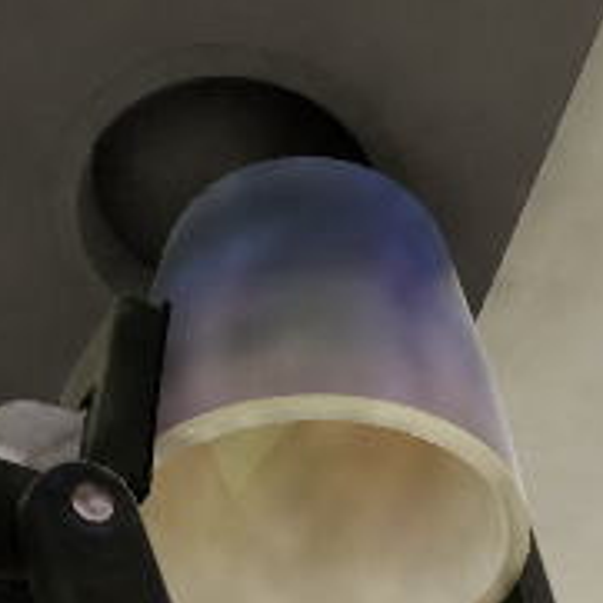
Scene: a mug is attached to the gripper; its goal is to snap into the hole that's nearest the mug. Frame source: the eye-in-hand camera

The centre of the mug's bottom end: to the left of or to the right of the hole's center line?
Right

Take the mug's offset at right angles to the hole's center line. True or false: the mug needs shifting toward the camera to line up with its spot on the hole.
True

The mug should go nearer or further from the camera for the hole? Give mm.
Nearer, 7 mm.

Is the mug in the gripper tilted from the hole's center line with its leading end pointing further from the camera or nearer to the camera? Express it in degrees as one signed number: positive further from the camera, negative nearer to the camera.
-3.8

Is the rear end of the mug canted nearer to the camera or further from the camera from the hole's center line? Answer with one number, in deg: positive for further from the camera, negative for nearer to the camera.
3.8

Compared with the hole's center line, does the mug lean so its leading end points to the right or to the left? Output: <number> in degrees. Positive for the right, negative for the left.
1.0

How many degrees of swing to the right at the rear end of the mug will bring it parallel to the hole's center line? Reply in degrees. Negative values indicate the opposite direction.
1.0

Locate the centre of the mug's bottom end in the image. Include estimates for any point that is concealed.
(306, 275)

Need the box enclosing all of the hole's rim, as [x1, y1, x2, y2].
[77, 76, 381, 342]

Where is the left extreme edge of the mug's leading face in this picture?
(166, 272)

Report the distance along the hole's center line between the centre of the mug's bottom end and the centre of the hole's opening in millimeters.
9 mm

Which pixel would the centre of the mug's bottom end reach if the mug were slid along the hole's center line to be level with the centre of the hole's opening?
(305, 252)

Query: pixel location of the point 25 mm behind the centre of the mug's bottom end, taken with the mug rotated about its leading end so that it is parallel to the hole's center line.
(310, 354)

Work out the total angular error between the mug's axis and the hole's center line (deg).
3.9
